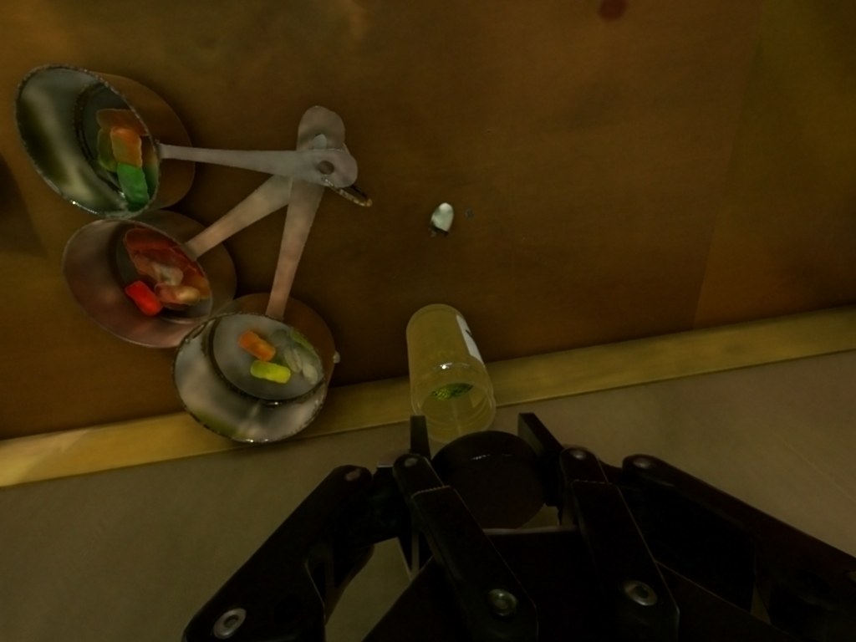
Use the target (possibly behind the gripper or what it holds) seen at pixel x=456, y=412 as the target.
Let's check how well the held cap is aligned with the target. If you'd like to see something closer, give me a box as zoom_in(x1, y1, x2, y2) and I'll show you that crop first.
zoom_in(360, 330, 560, 530)
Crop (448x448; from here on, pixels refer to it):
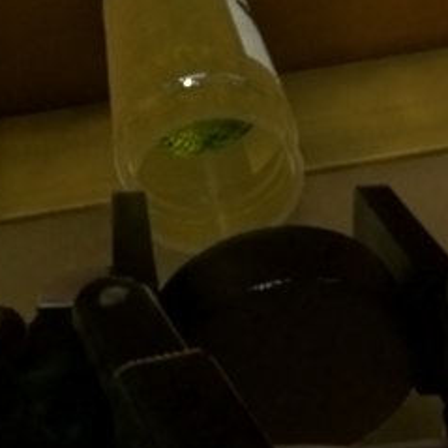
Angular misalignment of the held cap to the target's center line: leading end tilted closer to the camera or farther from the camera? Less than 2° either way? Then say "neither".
neither
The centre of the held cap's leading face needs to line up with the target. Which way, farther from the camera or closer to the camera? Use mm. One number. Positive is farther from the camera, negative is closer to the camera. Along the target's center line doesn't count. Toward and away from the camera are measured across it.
-3
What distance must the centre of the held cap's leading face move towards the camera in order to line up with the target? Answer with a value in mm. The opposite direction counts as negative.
3
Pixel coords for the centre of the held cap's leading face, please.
(273, 320)
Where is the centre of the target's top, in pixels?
(215, 185)
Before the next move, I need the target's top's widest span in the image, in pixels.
182 px
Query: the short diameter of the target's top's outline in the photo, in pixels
142 px
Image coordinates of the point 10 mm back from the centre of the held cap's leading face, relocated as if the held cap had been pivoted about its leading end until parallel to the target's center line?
(286, 370)
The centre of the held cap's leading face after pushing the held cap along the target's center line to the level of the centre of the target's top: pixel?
(237, 190)
